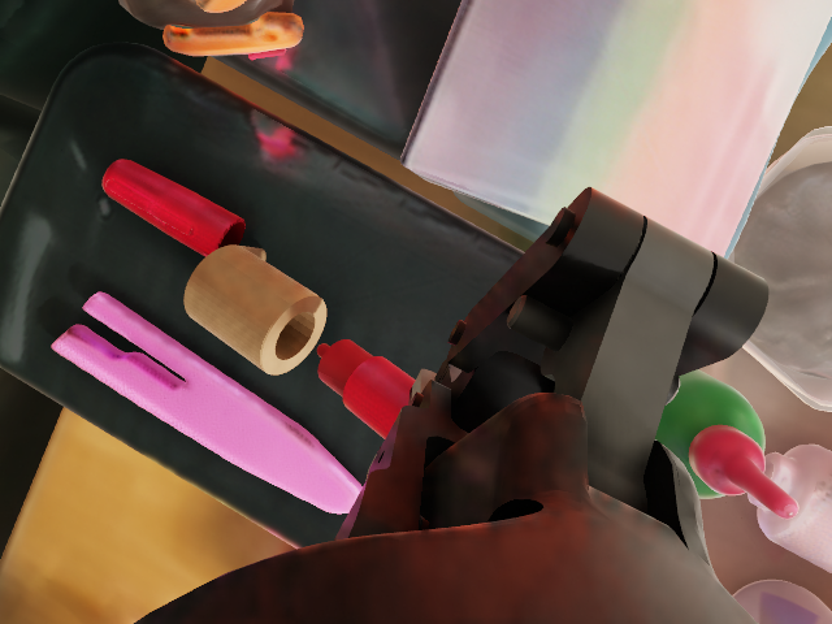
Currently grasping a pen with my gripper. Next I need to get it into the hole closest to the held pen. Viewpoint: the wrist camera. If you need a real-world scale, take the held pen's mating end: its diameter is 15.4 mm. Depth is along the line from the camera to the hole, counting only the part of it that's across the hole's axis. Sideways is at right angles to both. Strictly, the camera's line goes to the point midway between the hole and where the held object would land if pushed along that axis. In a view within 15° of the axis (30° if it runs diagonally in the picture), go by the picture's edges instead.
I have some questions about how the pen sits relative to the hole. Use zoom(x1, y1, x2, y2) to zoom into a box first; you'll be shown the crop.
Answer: zoom(270, 260, 500, 490)
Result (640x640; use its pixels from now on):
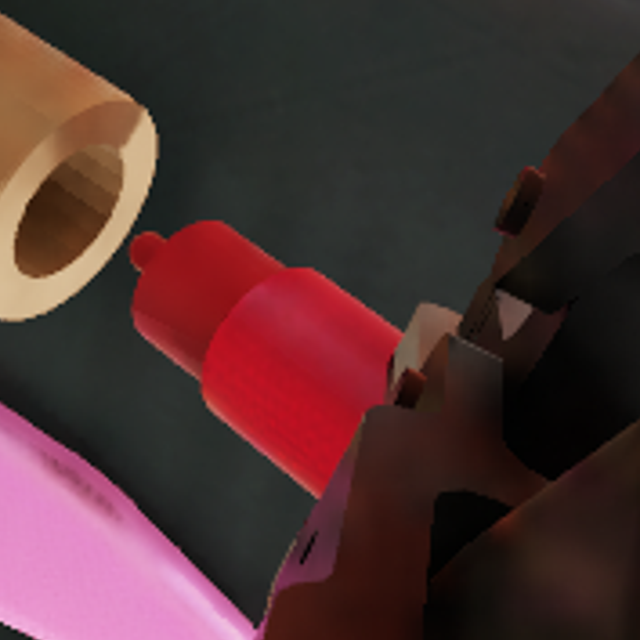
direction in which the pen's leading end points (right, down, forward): [-0.70, -0.45, 0.55]
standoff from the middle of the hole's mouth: 11.5 mm

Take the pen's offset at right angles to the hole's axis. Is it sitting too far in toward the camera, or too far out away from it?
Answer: Too far in toward the camera
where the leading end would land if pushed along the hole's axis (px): x=62, y=192
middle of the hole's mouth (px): x=70, y=211
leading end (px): x=135, y=242
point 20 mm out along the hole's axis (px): x=197, y=298
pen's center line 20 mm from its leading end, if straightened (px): x=270, y=334
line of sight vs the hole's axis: 60°

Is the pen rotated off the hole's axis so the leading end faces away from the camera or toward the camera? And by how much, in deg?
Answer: 11° away

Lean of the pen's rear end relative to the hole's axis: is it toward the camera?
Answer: yes
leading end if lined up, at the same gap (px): x=142, y=261

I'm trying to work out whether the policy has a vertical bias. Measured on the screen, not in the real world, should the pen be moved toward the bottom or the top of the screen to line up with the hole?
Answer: Bottom

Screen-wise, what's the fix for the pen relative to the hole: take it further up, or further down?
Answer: Take it further down on the screen.
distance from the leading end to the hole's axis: 4.2 mm
